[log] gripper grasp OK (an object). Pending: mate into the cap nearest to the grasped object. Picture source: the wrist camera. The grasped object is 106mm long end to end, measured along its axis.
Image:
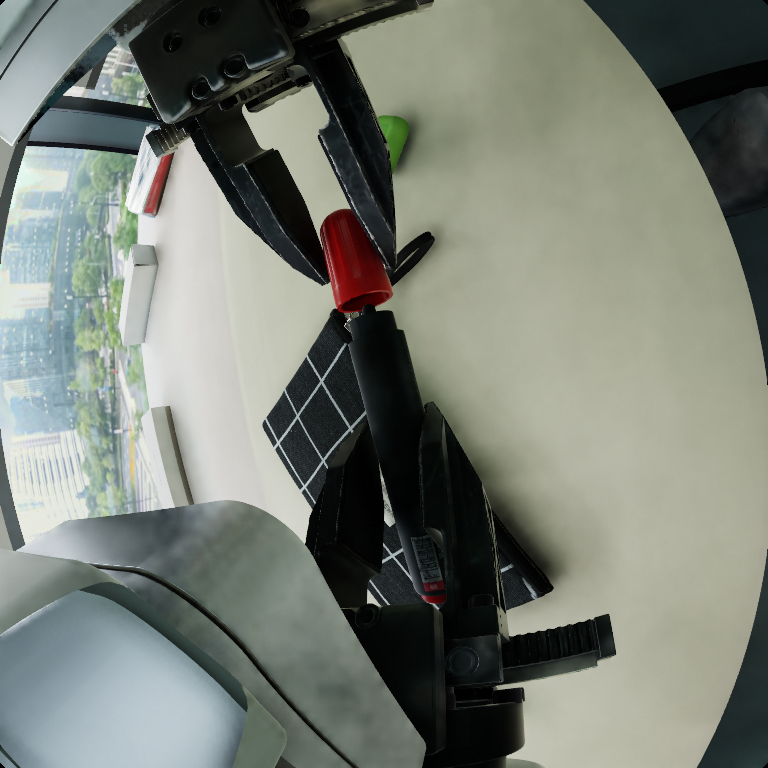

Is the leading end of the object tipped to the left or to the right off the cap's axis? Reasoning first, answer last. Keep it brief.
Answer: Leading end at (367, 303)
50 mm back along its center line: (404, 449)
If it were straight, that would be at (408, 448)
The difference has a component of 4.0 px to the left
At about 3.07 px/mm, that's 4.0 / 3.07 = 1.3 mm
Its back end leans asin(1.3 / 50) = 1° that way, so its leading end points to the right
So: Right
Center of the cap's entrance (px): (365, 301)
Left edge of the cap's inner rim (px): (341, 308)
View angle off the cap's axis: 73°
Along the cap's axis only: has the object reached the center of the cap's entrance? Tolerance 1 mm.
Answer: Yes
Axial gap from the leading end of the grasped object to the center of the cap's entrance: 0.4 mm
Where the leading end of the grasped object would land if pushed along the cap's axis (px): (366, 302)
